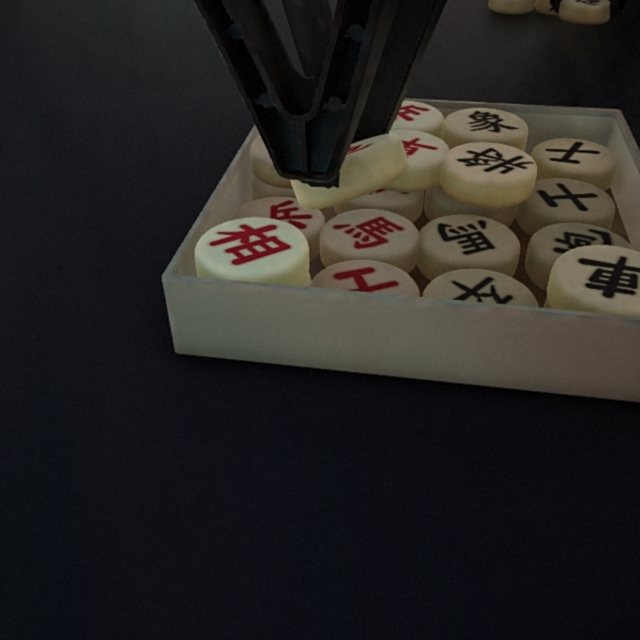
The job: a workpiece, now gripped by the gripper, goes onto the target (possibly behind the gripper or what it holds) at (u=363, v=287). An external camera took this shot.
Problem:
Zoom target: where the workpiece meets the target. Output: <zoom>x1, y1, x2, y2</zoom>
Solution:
<zoom>200, 90, 480, 370</zoom>
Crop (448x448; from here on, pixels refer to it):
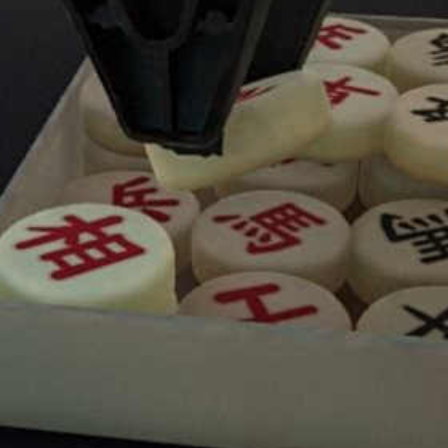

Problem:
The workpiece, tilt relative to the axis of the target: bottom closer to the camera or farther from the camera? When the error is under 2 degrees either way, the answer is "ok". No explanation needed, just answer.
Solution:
closer

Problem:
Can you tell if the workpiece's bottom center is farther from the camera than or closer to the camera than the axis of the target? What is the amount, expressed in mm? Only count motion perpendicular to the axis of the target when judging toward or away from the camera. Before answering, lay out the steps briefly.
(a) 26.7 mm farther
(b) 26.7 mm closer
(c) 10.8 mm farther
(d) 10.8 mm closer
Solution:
Bottom at [249, 160], target at [261, 315]
Gap along the axis ≈ 19.4 mm
Pushed straight on, it lands at [246, 274]
Its miss has a component of 40.4 px farther from the camera
Scale that way ≈ 3.74 px/mm
Offset = 40.4 / 3.74 = 10.8 mm
Answer: c

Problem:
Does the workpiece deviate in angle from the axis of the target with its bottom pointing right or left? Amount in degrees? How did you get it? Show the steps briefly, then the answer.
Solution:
Bottom at [249, 160]
10 mm back along its center line: [225, 93]
If it were straight, that would be at [250, 95]
The difference has a component of 25.6 px left
At about 7.18 px/mm, that's 25.6 / 7.18 = 3.6 mm
Its upper end leans asin(3.6 / 10) = 21° that way, so its bottom points right
Answer: right, 21 degrees

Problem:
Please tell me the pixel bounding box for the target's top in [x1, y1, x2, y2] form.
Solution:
[174, 267, 350, 369]

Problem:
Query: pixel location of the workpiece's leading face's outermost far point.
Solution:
[259, 143]

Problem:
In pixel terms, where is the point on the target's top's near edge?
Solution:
[260, 370]

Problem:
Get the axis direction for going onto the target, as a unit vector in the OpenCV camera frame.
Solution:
[0.01, 0.79, 0.61]

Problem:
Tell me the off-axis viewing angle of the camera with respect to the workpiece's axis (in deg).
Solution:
82 degrees

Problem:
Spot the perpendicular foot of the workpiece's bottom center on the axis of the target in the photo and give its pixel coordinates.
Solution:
[265, 198]
